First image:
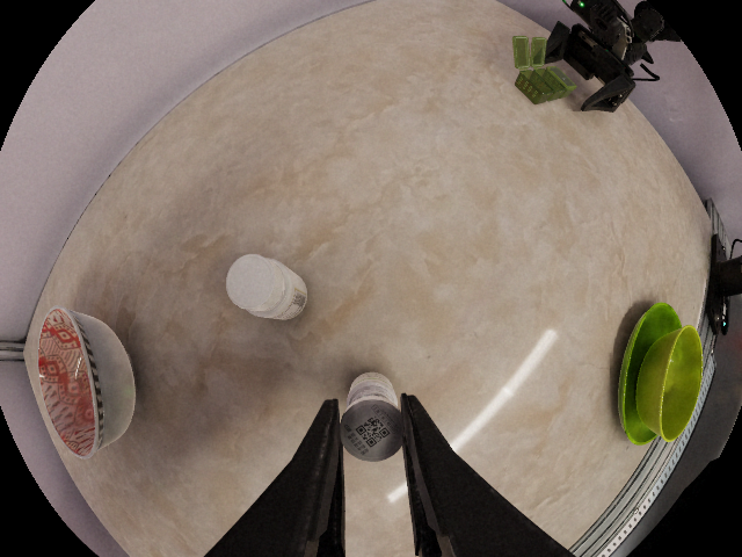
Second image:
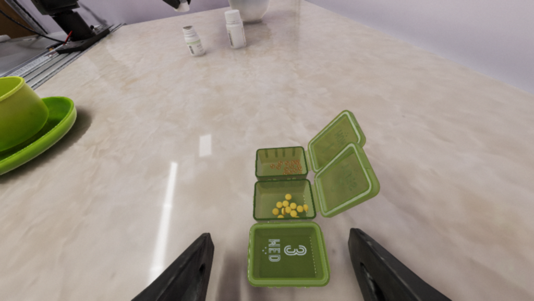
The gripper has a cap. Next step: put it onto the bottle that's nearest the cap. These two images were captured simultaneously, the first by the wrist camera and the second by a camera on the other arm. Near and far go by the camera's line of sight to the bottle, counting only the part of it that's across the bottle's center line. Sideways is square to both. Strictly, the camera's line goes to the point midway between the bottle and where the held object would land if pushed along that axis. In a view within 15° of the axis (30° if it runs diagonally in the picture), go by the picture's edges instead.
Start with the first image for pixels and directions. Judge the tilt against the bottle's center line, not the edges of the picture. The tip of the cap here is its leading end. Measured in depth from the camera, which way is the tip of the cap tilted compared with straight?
Away from the camera
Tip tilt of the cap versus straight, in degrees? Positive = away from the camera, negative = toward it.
+10°
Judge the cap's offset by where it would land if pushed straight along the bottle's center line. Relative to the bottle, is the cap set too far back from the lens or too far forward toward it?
Too far forward toward the lens, 3.1 mm.
